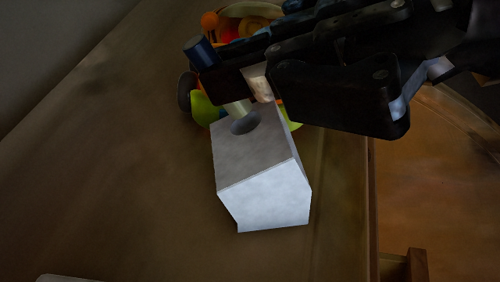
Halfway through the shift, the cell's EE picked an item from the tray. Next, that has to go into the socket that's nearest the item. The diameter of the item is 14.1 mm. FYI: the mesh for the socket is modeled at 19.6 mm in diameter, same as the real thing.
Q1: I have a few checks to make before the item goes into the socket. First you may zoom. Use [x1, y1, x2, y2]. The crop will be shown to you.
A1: [150, 20, 300, 170]
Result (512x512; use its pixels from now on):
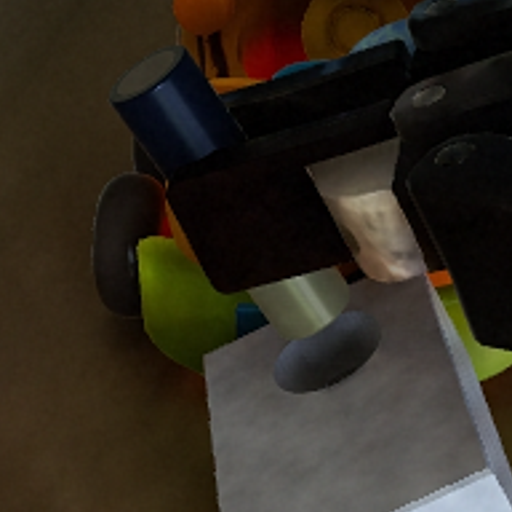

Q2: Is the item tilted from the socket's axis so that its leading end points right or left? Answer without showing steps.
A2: right

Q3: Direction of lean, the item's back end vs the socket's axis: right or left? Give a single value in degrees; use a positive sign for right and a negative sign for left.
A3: -5

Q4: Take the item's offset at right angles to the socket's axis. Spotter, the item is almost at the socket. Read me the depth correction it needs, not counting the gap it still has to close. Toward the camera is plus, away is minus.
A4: +7 mm
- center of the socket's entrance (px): (327, 351)
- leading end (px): (318, 316)
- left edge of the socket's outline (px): (275, 382)
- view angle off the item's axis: 62°
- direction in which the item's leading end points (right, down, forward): [0.50, 0.69, 0.52]
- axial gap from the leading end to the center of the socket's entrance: 3 mm
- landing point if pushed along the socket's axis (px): (325, 328)
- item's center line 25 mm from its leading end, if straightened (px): (249, 196)
